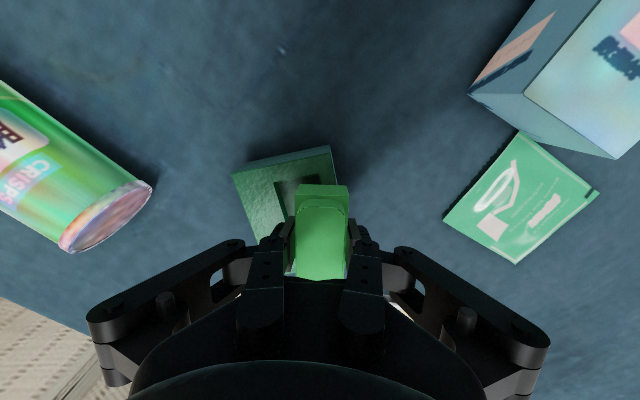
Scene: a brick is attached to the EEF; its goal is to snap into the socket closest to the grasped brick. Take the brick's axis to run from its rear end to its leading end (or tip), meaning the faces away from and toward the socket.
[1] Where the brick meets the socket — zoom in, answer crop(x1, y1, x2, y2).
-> crop(230, 120, 400, 290)
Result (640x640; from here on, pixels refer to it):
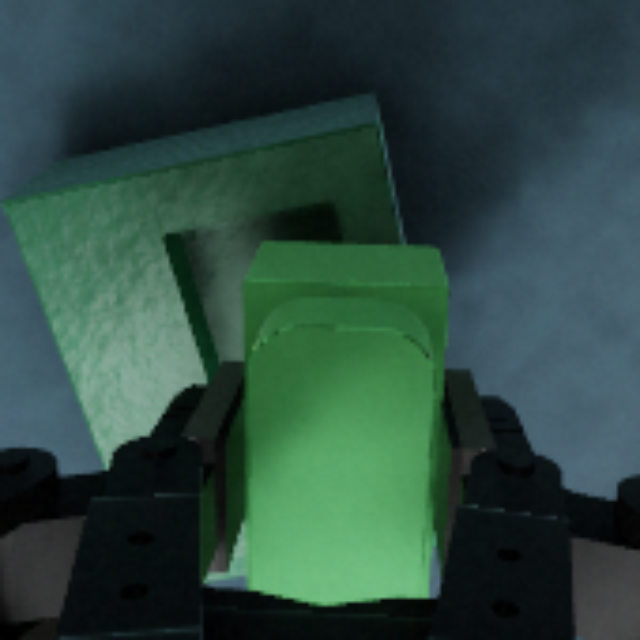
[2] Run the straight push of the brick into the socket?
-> Not yet. Tilt the brick's rear end 4° away from the viewer, pivoting on its leading end. Twist it 14° anticlockwise, as seen from its rear end. Move the brick 12.4 mm to the left and 2.9 mm away from the viewer. Then push it straight in.
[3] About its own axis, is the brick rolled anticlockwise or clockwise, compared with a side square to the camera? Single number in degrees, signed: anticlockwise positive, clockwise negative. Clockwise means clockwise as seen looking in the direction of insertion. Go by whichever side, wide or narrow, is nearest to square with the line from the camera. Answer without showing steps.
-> 2
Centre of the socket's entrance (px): (287, 365)
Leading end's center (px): (345, 405)
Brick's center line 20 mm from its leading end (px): (341, 458)
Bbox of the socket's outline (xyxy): [161, 199, 398, 507]
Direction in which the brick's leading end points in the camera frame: [0.04, -0.33, 0.94]
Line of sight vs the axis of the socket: 28°
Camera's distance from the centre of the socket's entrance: 18.2 cm
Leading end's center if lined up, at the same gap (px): (279, 411)
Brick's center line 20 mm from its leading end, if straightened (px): (343, 465)
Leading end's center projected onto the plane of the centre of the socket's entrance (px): (346, 359)
